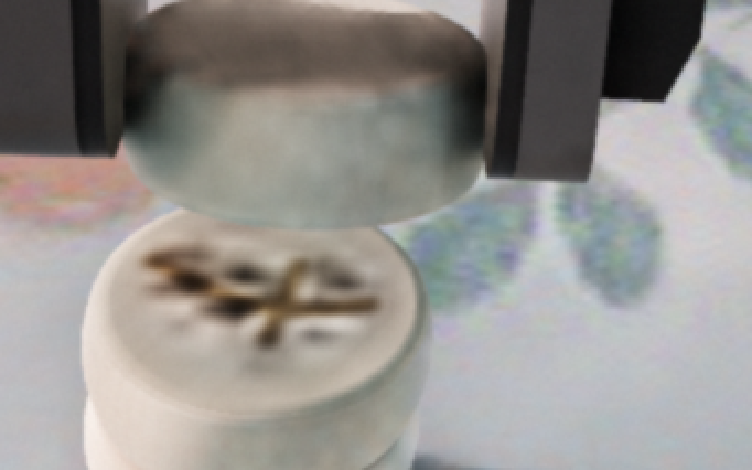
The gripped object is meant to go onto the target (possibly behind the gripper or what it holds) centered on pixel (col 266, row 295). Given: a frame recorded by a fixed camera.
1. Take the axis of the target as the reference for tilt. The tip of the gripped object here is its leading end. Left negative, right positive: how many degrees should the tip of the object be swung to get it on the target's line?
-2°
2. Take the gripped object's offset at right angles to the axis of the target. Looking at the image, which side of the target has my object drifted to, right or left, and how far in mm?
Right, 2.4 mm
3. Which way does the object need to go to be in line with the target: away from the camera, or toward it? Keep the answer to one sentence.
It needs to go toward the camera.
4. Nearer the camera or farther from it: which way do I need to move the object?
Nearer the camera.
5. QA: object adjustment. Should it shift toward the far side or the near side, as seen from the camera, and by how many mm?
Near side, 2.1 mm
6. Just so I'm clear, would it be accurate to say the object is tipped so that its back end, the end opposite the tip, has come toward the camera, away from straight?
No
